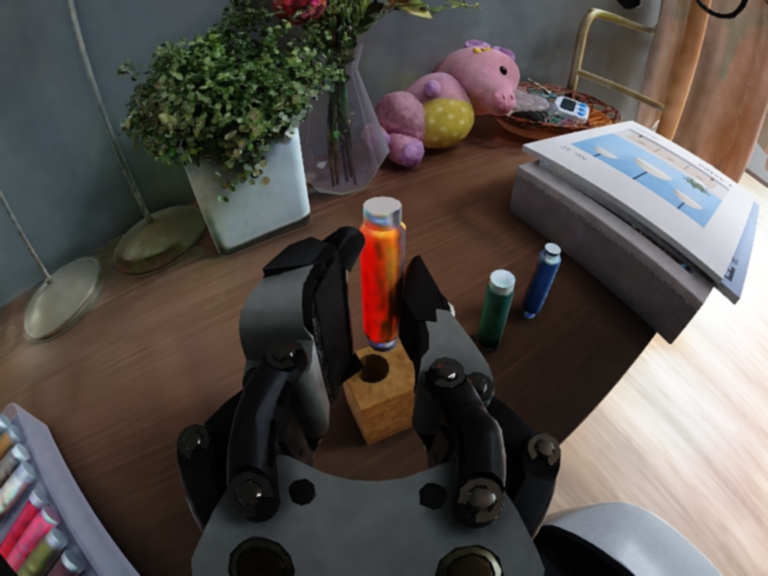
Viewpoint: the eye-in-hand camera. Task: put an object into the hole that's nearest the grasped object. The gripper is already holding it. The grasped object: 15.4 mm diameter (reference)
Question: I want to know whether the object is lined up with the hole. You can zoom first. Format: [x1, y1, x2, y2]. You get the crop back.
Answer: [260, 220, 450, 410]
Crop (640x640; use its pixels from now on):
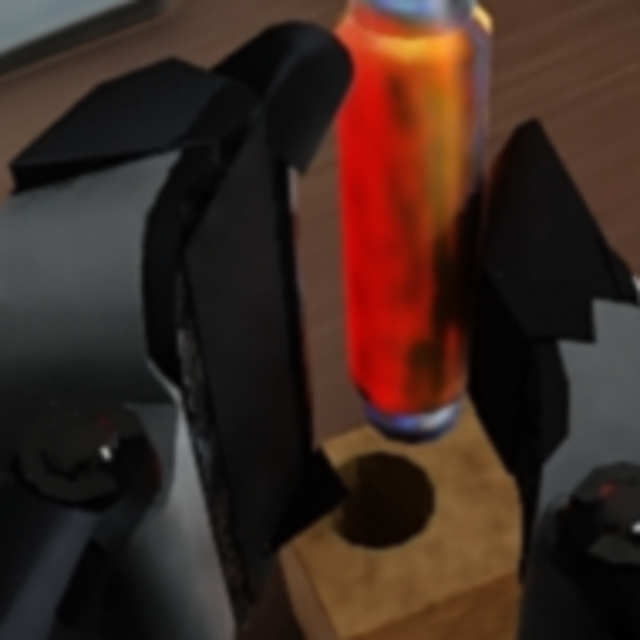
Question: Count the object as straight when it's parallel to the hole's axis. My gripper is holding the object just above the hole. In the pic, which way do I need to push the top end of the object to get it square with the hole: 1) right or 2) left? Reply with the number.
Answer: 2
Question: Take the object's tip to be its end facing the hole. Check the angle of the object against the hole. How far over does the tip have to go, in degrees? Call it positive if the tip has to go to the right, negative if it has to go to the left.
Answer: +2°
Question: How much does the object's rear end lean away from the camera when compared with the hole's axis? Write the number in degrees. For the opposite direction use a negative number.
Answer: +7
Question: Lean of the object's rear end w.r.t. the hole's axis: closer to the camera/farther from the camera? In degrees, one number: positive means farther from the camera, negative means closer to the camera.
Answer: +7
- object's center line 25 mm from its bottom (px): (412, 257)
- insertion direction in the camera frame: [0.02, 0.69, 0.72]
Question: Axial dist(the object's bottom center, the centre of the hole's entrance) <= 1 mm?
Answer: no
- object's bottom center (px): (413, 408)
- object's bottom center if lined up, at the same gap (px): (369, 410)
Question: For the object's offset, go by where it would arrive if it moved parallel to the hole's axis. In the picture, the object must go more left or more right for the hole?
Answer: More left
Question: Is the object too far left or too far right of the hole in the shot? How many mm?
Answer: Right, 5.5 mm
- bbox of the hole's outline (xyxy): [321, 452, 434, 548]
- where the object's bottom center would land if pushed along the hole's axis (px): (417, 497)
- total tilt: 7 deg
